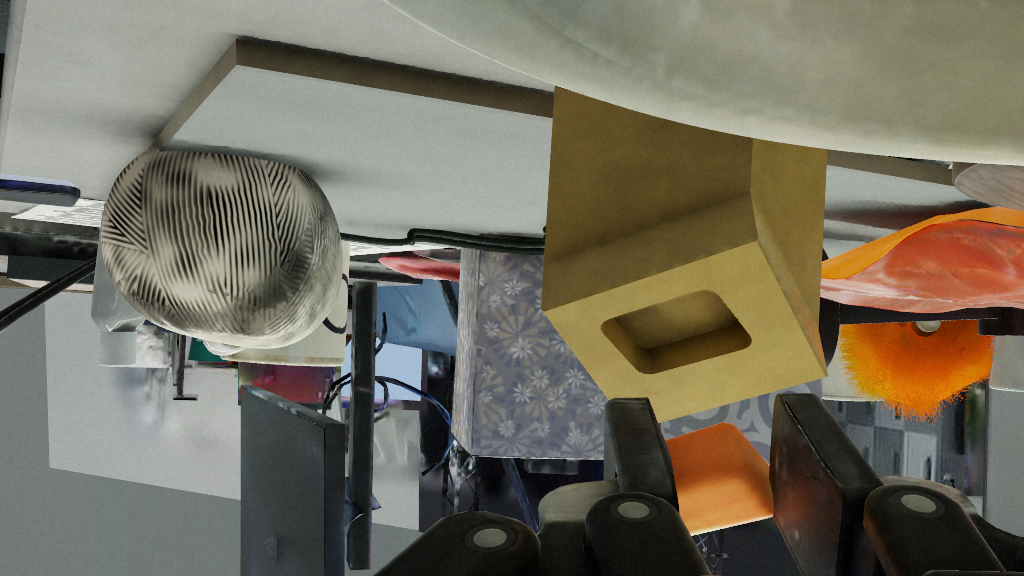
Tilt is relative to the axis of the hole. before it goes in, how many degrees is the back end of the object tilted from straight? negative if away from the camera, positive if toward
+3°

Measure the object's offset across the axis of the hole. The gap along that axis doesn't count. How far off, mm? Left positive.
-2 mm

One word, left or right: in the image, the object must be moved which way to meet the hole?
left
